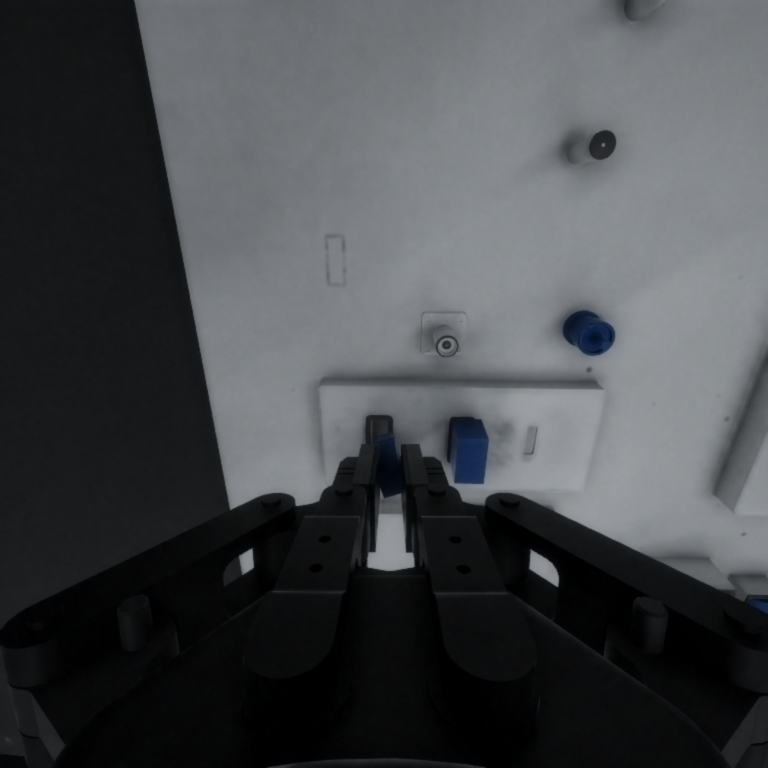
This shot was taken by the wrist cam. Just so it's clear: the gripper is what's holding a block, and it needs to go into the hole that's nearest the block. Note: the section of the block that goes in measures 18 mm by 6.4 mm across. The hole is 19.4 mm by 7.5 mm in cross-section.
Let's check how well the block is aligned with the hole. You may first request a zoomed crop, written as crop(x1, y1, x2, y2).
crop(330, 400, 460, 530)
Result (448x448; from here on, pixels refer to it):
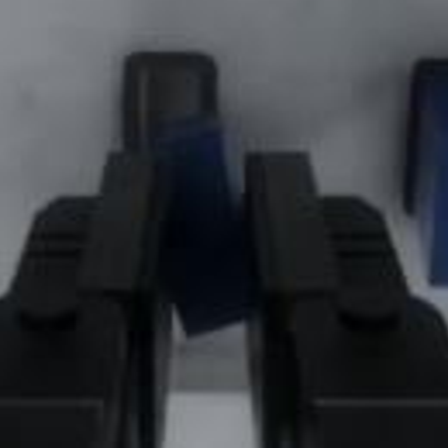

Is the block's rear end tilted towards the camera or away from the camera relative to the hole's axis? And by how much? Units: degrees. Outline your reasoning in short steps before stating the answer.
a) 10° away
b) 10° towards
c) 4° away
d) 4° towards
Leading end at x=209, y=184
20 mm back along its center line: x=209, y=257
If it were straight, that would be at x=205, y=286
The difference has a component of 27.6 px towards the camera
At about 7.65 px/mm, that's 27.6 / 7.65 = 3.6 mm
Its rear end leans asin(3.6 / 20) = 10° that way, so its leading end points away from the camera
Final answer: b

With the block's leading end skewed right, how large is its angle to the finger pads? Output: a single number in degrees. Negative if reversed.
0

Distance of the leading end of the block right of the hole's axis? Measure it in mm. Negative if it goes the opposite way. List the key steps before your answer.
Leading end at x=209, y=184, hole at x=169, y=136
Gap along the axis ≈ 7.4 mm
Pushed straight in, it lands at x=210, y=151
Its miss has a component of 41.2 px right
Scale that way ≈ 7.99 px/mm
Offset = 41.2 / 7.99 = 5.2 mm
Final answer: 5.2

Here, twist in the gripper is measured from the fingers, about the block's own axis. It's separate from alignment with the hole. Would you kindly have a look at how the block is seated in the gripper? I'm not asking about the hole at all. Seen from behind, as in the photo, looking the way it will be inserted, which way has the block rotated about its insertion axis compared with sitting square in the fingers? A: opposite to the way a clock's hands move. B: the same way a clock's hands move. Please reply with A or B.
A

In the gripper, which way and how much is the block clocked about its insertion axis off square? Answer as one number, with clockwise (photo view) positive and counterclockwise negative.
-18°

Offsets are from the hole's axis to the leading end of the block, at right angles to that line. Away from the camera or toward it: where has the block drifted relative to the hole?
Away from it

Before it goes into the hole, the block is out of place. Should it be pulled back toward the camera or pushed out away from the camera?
Pulled back

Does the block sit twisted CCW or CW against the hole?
It sits twisted 19° CCW.
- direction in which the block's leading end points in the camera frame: [0.01, -0.23, 0.97]
